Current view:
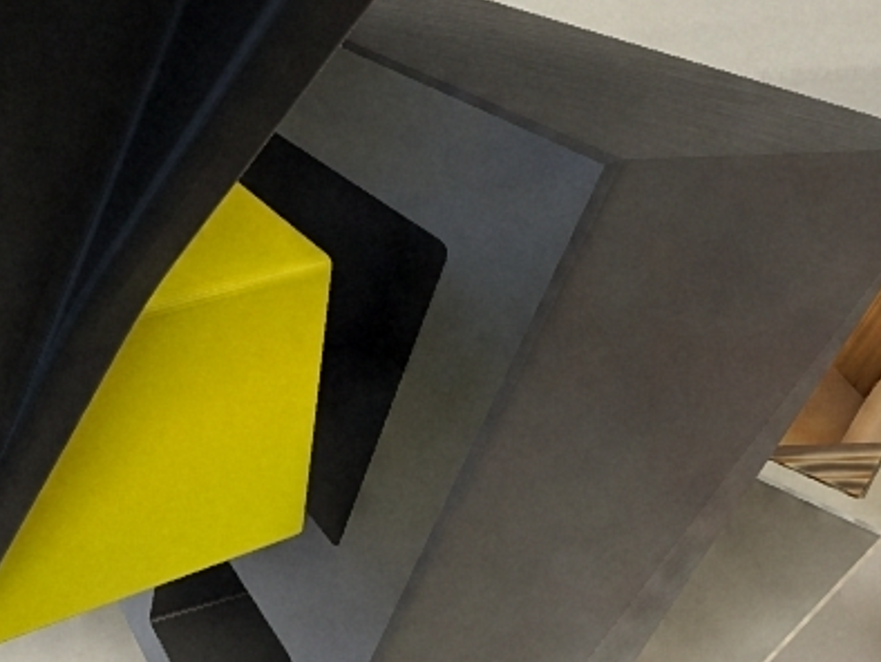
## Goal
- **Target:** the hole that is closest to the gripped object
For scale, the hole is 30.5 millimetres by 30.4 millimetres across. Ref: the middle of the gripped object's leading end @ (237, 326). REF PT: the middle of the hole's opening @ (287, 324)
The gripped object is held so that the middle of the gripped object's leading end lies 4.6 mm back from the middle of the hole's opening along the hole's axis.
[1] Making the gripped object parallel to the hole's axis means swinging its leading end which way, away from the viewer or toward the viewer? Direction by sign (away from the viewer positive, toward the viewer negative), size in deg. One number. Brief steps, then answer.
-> Leading end at (237, 326)
10 mm back along its center line: (138, 354)
If it were straight, that would be at (139, 338)
The difference has a component of 5.0 px away from the viewer
At about 4.24 px/mm, that's 5.0 / 4.24 = 1.2 mm
Its tail end leans asin(1.2 / 10) = 7° that way, so its leading end points toward the viewer
Answer: +7
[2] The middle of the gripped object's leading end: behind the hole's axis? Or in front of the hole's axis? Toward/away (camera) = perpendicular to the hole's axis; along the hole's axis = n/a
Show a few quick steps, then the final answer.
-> Leading end at (237, 326), hole at (287, 324)
Gap along the axis ≈ 4.6 mm
Pushed straight in, it lands at (278, 320)
Its miss has a component of 8.7 px away from the viewer
Scale that way ≈ 5.8 px/mm
Offset = 8.7 / 5.8 = 1.5 mm
Answer: behind
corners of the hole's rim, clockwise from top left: (239, 108), (451, 246), (337, 550), (193, 369)
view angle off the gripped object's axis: 67 degrees
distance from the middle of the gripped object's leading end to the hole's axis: 1.6 mm
